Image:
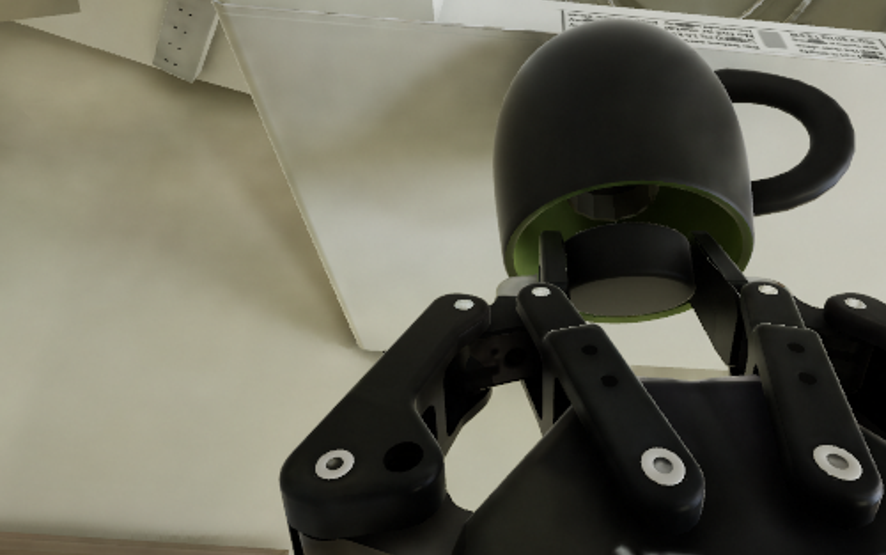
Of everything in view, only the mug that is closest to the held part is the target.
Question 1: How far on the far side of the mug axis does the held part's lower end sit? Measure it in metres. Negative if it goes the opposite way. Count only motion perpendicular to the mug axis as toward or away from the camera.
-0.0172
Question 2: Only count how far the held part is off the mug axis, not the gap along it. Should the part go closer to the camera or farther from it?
Farther
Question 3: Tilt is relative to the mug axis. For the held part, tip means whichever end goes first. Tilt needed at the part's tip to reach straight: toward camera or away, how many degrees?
Away, 13°
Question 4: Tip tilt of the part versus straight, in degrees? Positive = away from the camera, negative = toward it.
-13°
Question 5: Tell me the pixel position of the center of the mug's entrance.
(625, 264)
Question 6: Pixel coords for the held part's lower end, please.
(622, 249)
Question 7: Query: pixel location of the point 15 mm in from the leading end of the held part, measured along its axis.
(625, 292)
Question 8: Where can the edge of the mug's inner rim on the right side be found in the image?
(744, 252)
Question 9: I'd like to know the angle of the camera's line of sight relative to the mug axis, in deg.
56°
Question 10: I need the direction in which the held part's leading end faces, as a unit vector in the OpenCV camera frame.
[0.00, -0.90, 0.44]
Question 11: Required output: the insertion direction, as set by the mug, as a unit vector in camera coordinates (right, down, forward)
[0.02, -0.77, 0.63]
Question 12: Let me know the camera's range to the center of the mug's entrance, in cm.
18.8 cm
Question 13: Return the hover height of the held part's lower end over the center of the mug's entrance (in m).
0.0057 m
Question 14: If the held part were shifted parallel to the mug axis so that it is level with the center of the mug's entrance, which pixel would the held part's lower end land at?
(620, 235)
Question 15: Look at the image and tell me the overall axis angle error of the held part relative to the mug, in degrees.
13°
